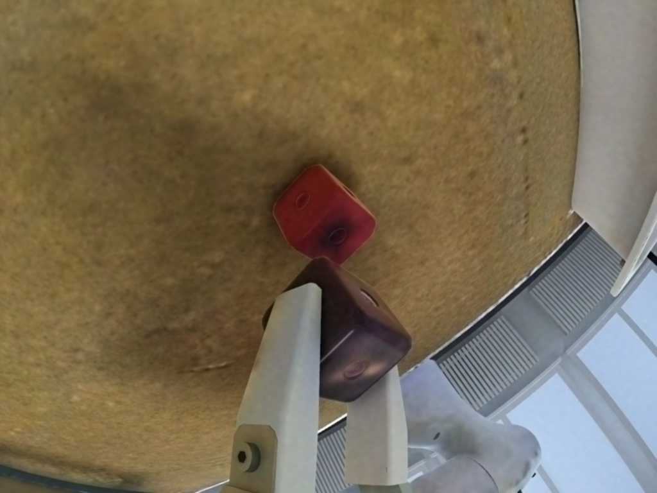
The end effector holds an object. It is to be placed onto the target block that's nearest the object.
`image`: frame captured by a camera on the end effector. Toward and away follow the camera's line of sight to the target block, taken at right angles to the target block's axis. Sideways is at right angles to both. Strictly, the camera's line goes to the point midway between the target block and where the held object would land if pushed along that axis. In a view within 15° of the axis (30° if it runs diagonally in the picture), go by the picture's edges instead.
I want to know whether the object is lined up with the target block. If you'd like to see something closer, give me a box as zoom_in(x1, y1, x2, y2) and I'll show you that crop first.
zoom_in(110, 150, 410, 450)
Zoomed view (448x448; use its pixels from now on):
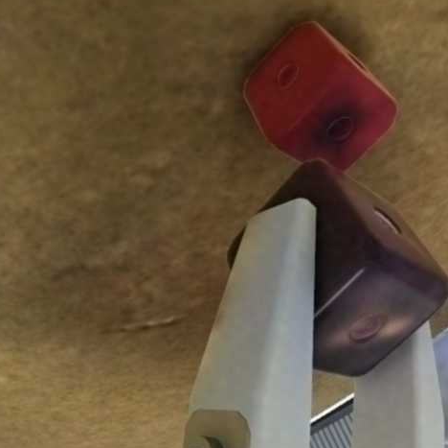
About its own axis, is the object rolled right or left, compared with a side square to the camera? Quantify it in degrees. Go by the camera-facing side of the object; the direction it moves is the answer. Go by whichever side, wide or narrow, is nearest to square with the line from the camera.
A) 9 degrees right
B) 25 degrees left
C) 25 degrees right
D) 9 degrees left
B
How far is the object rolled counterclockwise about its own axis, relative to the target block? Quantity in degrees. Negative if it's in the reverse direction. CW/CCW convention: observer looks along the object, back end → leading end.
+1
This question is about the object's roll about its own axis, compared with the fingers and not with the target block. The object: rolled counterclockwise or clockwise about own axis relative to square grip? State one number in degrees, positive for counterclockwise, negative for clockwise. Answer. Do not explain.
+1
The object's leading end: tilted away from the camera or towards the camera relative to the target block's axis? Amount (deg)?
8 degrees away
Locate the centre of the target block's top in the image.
[341, 130]
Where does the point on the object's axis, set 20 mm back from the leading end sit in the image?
[339, 279]
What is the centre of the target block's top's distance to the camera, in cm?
15.0 cm
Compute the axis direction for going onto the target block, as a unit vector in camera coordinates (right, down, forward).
[-0.40, -0.61, 0.68]
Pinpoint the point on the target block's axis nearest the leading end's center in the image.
[379, 183]
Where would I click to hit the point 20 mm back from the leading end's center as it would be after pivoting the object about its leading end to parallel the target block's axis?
[341, 284]
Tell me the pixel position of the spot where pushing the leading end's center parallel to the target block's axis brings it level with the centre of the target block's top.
[280, 168]
